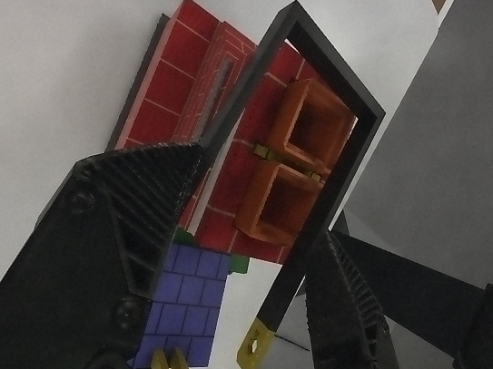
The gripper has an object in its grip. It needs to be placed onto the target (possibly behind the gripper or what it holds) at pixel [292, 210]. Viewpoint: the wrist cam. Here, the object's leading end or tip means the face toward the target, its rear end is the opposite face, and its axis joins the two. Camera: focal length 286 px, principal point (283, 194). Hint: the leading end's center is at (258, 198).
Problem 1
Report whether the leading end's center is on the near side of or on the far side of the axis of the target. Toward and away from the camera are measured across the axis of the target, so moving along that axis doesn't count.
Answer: near side

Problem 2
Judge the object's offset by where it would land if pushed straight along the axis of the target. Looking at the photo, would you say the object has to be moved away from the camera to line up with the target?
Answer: Yes

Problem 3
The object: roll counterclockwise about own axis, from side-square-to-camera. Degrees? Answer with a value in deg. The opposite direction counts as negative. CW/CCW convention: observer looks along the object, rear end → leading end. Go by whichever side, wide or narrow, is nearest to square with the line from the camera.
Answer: -10

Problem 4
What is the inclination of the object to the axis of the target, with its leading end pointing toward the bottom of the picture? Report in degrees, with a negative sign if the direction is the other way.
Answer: 1

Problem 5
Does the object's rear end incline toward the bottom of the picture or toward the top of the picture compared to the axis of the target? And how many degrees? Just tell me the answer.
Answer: up, 1°

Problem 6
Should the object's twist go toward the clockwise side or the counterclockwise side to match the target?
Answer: counterclockwise

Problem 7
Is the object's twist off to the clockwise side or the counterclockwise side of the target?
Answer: clockwise
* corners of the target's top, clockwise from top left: (277, 160), (331, 187), (306, 253), (247, 237)
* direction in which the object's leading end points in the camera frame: [-0.55, -0.16, 0.82]
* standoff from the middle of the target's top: 5.8 mm
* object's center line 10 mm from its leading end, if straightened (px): (268, 202)
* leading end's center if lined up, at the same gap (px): (298, 212)
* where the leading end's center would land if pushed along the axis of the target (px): (252, 195)
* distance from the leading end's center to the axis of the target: 27.2 mm
